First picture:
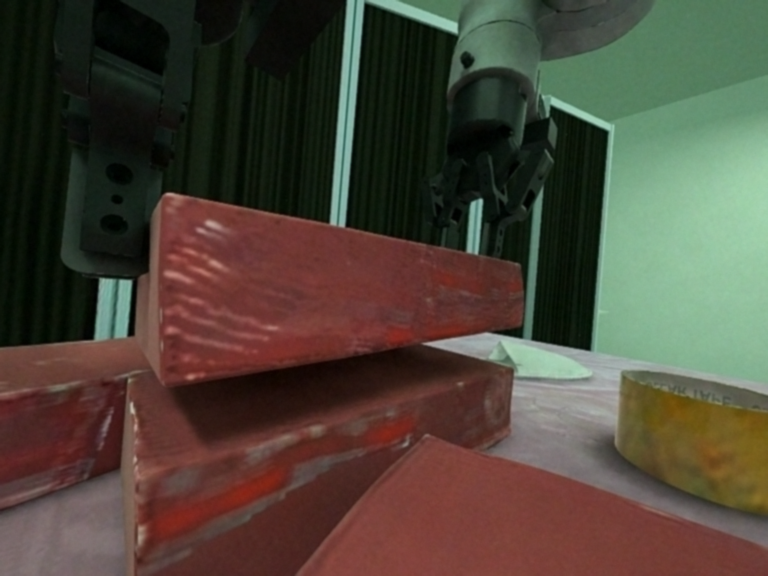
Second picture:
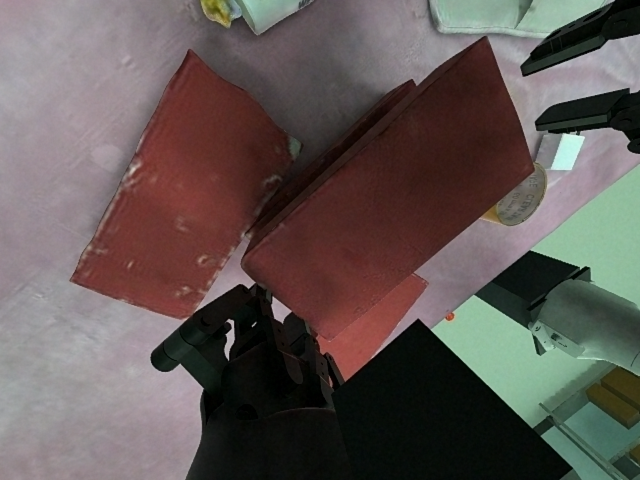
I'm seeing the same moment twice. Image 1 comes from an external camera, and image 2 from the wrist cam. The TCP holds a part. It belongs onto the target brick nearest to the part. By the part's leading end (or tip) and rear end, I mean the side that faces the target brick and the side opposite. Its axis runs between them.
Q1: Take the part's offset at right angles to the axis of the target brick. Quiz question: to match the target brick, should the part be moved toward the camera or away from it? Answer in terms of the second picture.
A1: Toward it
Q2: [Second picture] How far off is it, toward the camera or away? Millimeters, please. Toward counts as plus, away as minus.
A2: -5.7 mm
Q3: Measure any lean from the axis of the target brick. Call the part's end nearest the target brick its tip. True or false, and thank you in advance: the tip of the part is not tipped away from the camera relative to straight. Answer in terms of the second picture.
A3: False
